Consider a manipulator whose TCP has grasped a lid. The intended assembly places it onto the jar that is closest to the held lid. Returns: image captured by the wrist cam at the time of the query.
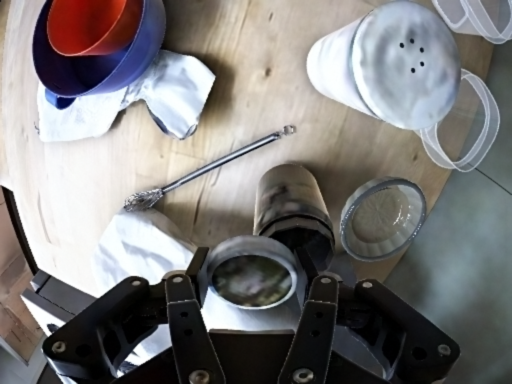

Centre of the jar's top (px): (296, 257)
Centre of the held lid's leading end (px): (252, 269)
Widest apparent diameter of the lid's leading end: 89 px
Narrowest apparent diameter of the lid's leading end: 62 px
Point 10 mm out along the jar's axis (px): (298, 269)
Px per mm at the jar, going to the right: 1.6
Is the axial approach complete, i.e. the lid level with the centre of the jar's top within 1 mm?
No
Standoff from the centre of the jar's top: 3.4 mm
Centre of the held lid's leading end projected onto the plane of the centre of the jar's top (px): (252, 265)
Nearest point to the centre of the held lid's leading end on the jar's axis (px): (297, 261)
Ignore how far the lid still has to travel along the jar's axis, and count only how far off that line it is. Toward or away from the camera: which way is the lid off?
Away from the camera
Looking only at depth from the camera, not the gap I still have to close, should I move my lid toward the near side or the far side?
Toward the near side.
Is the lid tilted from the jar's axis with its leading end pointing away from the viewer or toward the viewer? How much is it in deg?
Toward, 1 degree
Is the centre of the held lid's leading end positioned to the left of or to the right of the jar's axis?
Left
